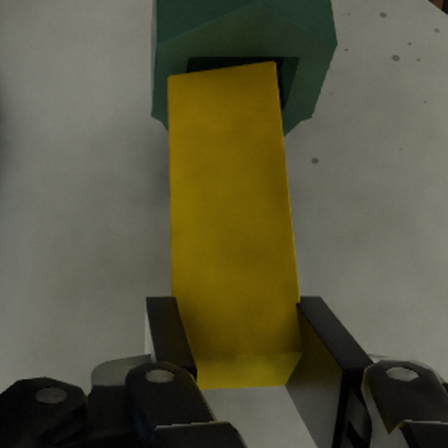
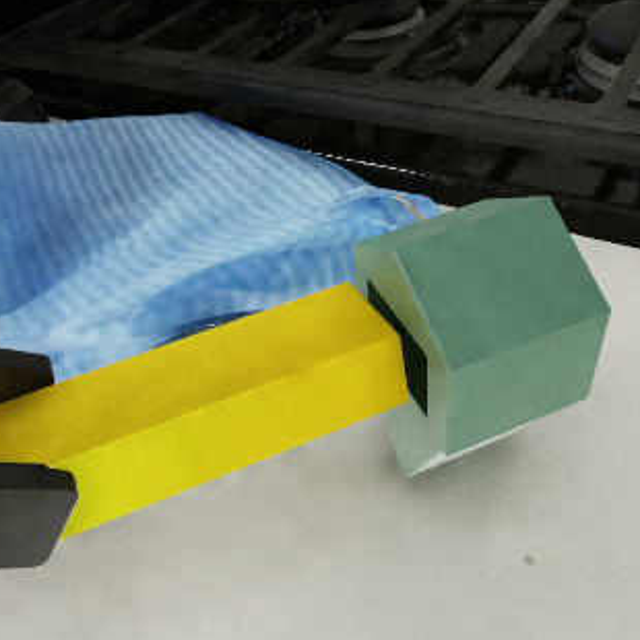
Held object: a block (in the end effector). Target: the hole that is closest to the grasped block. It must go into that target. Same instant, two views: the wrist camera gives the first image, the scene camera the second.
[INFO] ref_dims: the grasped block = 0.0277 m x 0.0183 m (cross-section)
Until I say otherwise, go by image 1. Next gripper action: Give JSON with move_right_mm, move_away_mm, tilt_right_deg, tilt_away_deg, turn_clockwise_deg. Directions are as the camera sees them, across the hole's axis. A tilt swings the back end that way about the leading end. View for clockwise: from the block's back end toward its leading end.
{"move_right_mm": 4.3, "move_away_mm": 0.4, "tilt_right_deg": 0, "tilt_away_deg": 0, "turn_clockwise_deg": 11}

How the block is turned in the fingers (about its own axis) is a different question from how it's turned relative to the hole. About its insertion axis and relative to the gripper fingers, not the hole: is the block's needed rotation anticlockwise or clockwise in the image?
clockwise

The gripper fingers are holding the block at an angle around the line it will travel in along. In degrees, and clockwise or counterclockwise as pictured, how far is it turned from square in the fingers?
11 degrees, counterclockwise
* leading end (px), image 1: (222, 91)
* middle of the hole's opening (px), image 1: (238, 84)
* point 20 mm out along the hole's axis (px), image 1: (242, 142)
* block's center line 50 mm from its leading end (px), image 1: (231, 248)
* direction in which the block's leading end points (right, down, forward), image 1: [0.05, -0.90, 0.44]
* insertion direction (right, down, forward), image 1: [0.05, -0.90, 0.44]
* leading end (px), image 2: (378, 338)
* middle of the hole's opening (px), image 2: (396, 346)
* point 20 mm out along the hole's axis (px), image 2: (312, 377)
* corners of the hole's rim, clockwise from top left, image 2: (366, 276), (427, 356), (427, 418), (371, 337)
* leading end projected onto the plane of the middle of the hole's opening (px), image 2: (387, 335)
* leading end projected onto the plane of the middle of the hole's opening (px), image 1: (221, 85)
